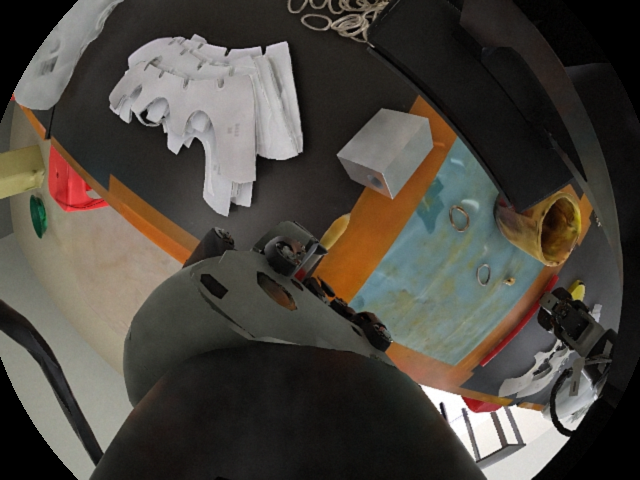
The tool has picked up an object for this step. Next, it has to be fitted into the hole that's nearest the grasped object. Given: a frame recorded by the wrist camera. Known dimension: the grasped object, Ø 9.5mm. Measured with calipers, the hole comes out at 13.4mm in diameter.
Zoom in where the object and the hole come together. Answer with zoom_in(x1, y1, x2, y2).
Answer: zoom_in(290, 150, 390, 250)
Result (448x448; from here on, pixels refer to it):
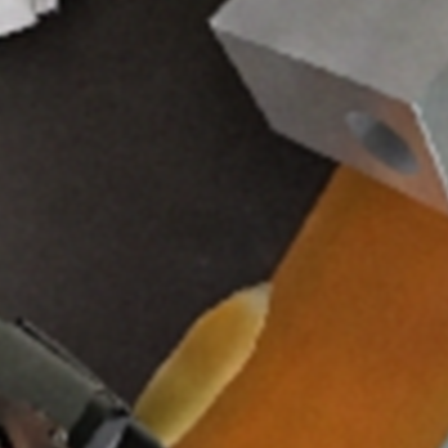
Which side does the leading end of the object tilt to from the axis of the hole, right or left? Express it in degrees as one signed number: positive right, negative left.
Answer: -1
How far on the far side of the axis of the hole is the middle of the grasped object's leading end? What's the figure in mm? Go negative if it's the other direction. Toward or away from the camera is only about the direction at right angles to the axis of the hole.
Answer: 7.1
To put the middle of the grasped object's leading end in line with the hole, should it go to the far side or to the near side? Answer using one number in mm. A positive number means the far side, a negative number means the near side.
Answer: -7.1
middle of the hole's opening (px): (382, 143)
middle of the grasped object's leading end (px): (269, 282)
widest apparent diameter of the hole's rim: 89 px
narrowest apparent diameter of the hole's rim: 32 px
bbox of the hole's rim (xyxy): [347, 111, 418, 174]
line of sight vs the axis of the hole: 68°
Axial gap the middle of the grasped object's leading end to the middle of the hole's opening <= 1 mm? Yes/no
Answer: no
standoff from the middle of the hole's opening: 26.4 mm
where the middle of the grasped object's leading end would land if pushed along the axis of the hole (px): (374, 158)
